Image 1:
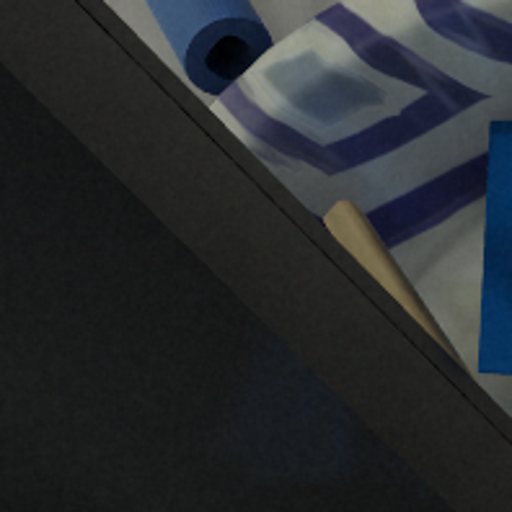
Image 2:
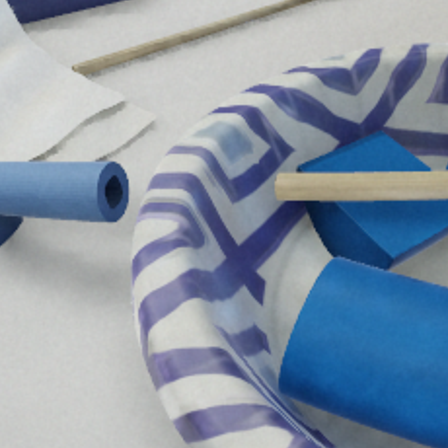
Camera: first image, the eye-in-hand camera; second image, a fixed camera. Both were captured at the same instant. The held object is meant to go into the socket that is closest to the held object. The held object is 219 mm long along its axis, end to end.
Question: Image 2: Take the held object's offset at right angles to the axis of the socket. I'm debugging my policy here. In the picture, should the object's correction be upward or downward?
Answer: Downward
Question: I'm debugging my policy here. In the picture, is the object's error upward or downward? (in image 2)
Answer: Upward
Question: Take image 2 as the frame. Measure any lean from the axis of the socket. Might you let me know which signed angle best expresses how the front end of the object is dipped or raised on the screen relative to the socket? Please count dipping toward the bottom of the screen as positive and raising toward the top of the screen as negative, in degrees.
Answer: -2°
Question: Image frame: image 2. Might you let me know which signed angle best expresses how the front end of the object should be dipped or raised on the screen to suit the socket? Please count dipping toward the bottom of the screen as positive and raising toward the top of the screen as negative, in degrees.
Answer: +2°
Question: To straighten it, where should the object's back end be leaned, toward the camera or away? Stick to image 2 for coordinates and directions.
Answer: It should be leaned toward the camera.
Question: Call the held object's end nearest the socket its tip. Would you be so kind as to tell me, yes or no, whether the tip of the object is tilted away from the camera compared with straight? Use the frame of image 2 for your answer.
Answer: No
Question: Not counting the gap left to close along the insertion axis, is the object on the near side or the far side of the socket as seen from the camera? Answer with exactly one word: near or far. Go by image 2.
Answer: far
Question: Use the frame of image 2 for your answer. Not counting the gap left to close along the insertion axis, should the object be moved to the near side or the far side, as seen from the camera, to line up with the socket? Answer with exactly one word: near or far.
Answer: near
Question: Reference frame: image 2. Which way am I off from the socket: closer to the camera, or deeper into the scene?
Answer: Deeper into the scene.
